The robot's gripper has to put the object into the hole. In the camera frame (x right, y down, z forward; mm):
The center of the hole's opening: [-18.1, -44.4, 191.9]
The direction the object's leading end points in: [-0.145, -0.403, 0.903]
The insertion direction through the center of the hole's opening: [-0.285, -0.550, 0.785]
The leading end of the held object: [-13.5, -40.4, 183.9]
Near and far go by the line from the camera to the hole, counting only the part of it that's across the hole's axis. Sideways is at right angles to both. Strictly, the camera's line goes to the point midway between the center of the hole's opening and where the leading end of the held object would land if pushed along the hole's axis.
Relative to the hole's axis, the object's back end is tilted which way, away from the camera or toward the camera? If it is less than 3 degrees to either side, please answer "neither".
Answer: toward
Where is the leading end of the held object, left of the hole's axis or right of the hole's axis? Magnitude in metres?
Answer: right, 0.0023 m
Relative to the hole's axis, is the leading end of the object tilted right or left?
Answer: right
